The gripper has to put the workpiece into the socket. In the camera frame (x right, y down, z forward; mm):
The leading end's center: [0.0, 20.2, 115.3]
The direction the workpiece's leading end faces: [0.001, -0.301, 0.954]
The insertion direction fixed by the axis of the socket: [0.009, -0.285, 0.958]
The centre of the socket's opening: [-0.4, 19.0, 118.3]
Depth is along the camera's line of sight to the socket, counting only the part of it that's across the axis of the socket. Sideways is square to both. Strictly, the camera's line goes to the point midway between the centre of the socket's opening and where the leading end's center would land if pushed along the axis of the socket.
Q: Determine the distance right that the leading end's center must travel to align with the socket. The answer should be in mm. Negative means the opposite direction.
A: 0
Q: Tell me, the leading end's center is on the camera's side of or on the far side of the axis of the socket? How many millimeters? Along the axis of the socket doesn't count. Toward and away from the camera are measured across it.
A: 0 mm
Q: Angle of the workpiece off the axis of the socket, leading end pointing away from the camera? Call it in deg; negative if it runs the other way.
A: -1
